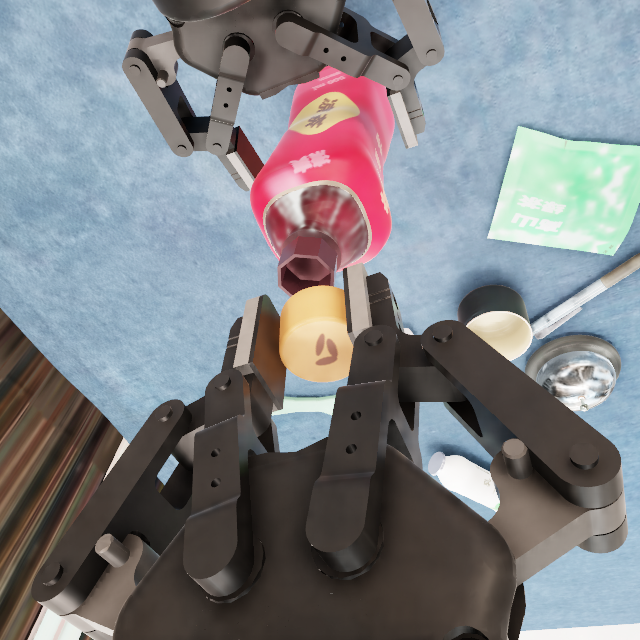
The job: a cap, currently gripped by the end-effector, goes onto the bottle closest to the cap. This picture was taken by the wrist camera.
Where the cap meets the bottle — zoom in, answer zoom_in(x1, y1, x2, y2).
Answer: zoom_in(220, 190, 400, 370)
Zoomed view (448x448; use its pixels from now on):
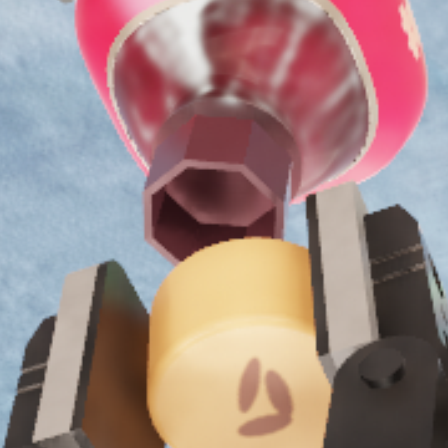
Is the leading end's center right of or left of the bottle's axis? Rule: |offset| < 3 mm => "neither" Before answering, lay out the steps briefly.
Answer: Leading end at (255, 321), bottle at (213, 221)
Gap along the axis ≈ 31.6 mm
Pushed straight on, it lands at (276, 200)
Its miss has a component of 57.5 px right
Scale that way ≈ 6.11 px/mm
Offset = 57.5 / 6.11 = 9.4 mm
Answer: Right
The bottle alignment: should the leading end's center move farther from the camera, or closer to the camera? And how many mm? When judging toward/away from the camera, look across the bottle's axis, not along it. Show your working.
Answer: Leading end at (255, 321), bottle at (213, 221)
Gap along the axis ≈ 31.6 mm
Pushed straight on, it lands at (276, 200)
Its miss has a component of 34.2 px closer to the camera
Scale that way ≈ 5.03 px/mm
Offset = 34.2 / 5.03 = 6.8 mm
Answer: Farther, 6.8 mm
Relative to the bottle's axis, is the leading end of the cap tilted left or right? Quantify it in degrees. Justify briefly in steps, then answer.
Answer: Leading end at (255, 321)
10 mm back along its center line: (256, 367)
If it were straight, that would be at (247, 366)
The difference has a component of 9.3 px right
At about 7.19 px/mm, that's 9.3 / 7.19 = 1.3 mm
Its tail end leans asin(1.3 / 10) = 7° that way, so its leading end points left
Answer: Left, 7°
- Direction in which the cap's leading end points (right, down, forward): [-0.02, -0.63, 0.77]
